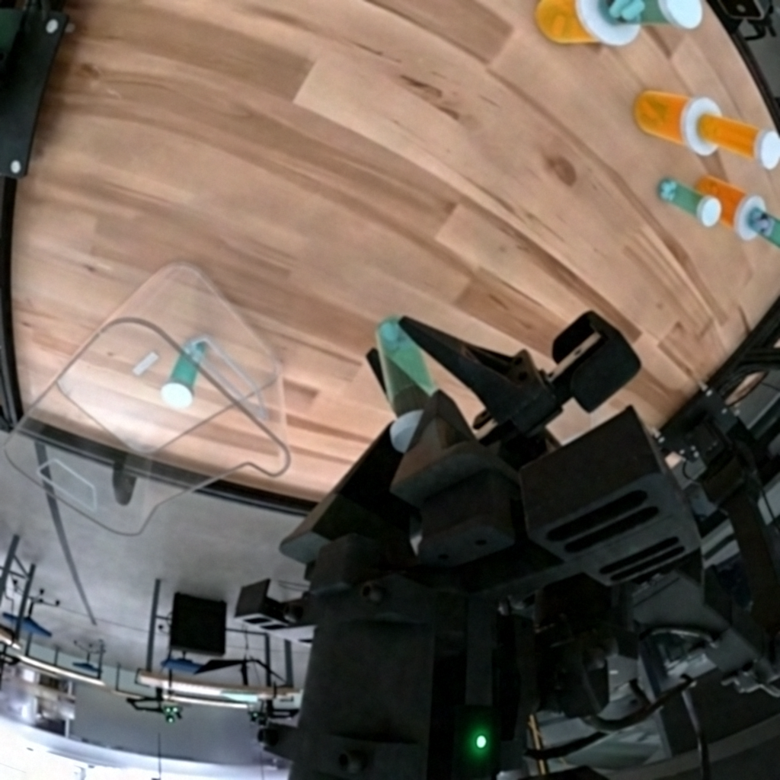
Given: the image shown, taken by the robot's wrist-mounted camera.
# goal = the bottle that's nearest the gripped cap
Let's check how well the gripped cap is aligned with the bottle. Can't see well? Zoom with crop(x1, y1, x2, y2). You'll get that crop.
crop(360, 350, 480, 470)
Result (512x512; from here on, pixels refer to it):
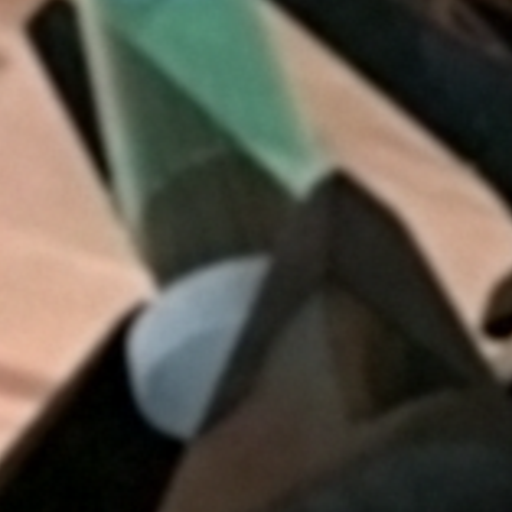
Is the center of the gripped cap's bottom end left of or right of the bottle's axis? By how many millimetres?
0.5 mm left
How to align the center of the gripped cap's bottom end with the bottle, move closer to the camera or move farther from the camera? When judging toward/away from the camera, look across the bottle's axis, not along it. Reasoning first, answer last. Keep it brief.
Leading end at (255, 329), bottle at (231, 223)
Gap along the axis ≈ 13.5 mm
Pushed straight on, it lands at (231, 240)
Its miss has a component of 16.0 px farther from the camera
Scale that way ≈ 6.37 px/mm
Offset = 16.0 / 6.37 = 2.5 mm
=> Closer
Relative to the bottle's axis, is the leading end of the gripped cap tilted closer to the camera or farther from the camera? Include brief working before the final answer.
Leading end at (255, 329)
10 mm back along its center line: (269, 410)
If it were straight, that would be at (274, 401)
The difference has a component of 8.4 px farther from the camera
At about 6.1 px/mm, that's 8.4 / 6.1 = 1.4 mm
Its tail end leans asin(1.4 / 10) = 8° that way, so its leading end points closer to the camera
=> Closer
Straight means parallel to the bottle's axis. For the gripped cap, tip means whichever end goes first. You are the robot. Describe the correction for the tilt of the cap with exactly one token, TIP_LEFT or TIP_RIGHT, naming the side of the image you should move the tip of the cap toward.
TIP_LEFT
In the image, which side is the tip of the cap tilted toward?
Right
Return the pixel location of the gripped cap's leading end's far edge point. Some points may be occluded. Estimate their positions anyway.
(273, 391)
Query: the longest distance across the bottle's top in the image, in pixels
209
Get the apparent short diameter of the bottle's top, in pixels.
145
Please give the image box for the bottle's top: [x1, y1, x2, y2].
[128, 144, 332, 296]
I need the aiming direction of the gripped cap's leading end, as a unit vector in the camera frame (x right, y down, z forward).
[-0.11, -0.77, 0.63]
